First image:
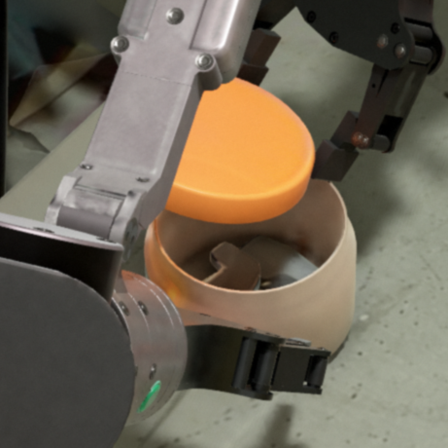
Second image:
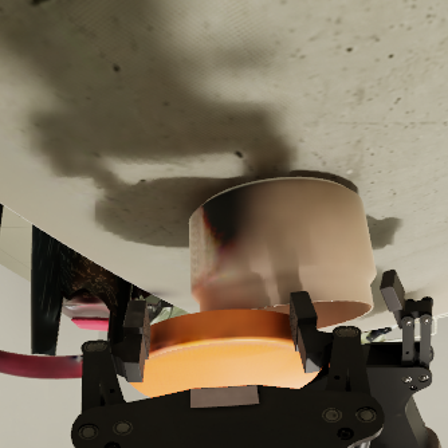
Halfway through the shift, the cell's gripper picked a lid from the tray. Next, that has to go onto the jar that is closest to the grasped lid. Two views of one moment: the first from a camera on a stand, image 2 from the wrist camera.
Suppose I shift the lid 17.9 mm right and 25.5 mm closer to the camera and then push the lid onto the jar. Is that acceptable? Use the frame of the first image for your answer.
No. Tilt the lid's rear end 14° left and 9° closer to the camera, pivoting on its leading end. Then make that move, and push it straight on.
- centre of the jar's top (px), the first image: (249, 220)
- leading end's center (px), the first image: (206, 155)
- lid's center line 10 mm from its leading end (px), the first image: (211, 137)
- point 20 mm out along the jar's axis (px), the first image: (249, 188)
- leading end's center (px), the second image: (223, 353)
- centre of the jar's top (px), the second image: (287, 321)
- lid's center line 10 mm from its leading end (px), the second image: (225, 372)
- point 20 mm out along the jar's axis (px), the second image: (291, 360)
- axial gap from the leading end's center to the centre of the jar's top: 13.7 mm
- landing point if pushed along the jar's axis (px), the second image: (222, 325)
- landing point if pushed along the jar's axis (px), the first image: (207, 178)

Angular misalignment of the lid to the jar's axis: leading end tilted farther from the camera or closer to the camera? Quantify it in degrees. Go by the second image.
farther, 16°

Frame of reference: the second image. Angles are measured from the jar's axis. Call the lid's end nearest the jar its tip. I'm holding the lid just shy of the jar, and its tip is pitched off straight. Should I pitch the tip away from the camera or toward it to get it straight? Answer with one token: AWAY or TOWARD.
TOWARD
